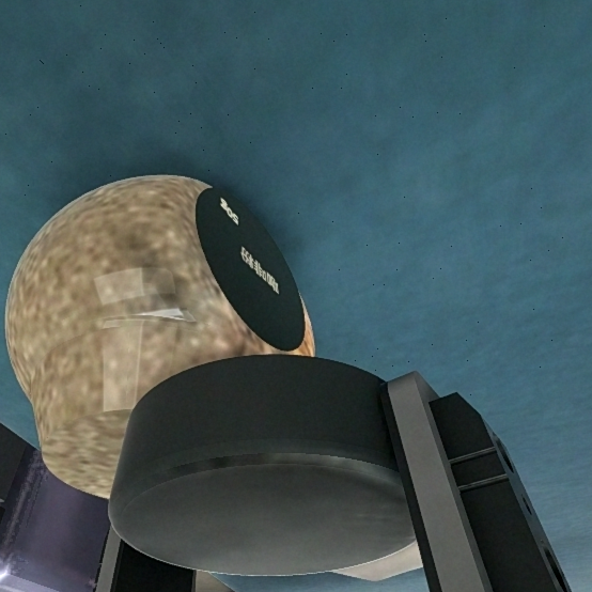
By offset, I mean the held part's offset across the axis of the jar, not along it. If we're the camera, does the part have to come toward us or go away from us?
away from us

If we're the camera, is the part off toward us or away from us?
toward us

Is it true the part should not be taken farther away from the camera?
No

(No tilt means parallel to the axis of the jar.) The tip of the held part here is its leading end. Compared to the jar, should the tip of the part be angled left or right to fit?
Left.

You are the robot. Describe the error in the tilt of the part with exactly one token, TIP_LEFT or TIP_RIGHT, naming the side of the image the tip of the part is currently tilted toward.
TIP_RIGHT

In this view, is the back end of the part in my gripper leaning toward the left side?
Yes

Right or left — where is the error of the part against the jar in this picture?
Right

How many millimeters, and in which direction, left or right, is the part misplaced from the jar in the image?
28.4 mm, right
